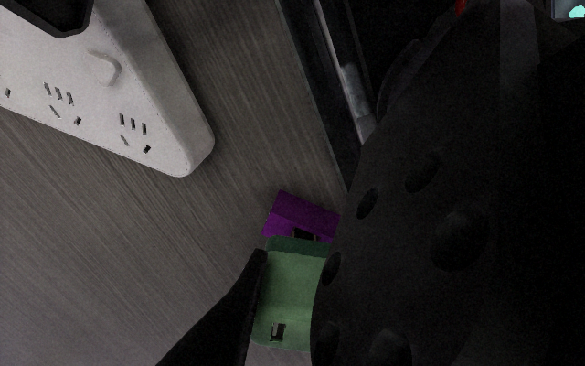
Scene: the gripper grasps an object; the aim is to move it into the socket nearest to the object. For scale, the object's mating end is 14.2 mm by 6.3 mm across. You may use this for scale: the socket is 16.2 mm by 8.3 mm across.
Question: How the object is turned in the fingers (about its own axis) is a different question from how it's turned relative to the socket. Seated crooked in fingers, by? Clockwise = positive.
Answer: -12°
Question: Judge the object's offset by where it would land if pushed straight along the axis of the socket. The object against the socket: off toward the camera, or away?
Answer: toward the camera
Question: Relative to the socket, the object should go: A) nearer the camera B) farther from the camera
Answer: B
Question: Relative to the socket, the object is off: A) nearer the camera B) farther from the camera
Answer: A
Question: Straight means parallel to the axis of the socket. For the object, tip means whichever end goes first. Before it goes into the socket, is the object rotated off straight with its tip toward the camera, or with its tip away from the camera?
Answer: It's rotated with its tip away from the camera.
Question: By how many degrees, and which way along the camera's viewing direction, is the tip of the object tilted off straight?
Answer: 2° away from the camera
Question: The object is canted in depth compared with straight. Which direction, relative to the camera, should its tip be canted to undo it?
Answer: Toward the camera
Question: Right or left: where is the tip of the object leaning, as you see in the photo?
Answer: left
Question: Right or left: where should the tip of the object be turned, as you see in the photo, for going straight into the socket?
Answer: right
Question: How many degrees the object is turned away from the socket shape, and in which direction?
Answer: 13° counterclockwise
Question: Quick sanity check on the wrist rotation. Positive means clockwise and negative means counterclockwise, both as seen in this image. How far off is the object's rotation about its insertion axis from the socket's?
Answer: -13°
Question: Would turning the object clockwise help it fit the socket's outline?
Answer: Yes.
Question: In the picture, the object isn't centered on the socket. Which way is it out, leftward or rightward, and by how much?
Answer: Leftward, 1.1 mm
